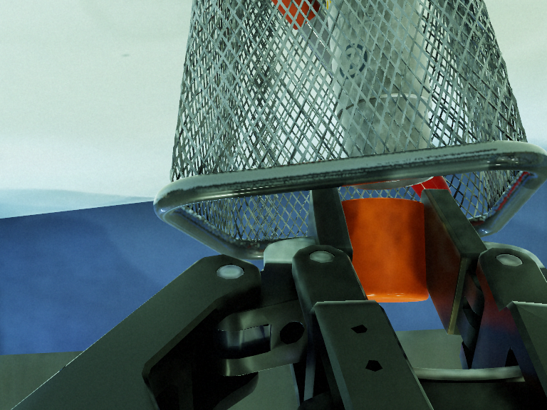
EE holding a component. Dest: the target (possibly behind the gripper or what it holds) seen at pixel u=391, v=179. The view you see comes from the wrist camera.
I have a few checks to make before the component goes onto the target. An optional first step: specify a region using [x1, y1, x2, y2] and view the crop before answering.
[280, 110, 470, 300]
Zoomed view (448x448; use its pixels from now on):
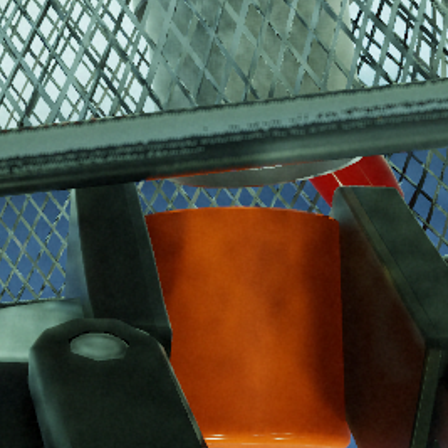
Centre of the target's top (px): (262,163)
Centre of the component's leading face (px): (225,230)
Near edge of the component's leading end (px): (220,206)
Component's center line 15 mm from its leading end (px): (228,359)
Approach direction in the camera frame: [-0.06, -0.97, 0.23]
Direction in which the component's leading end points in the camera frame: [0.01, -0.98, 0.20]
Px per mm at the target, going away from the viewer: 2.2
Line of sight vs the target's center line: 75°
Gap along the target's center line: 7.1 mm
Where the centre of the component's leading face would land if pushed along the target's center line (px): (219,172)
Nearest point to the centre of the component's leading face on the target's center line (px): (269,222)
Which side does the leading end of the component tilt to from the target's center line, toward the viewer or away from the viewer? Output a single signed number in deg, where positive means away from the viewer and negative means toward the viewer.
-1
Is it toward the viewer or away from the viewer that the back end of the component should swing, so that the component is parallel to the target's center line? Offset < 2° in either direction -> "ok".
ok
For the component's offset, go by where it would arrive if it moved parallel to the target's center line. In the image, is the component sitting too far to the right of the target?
No
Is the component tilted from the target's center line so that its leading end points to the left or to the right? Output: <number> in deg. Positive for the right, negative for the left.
+5
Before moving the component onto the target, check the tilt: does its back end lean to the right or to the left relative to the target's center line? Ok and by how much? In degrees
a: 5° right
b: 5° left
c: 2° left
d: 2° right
b
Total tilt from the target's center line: 5°
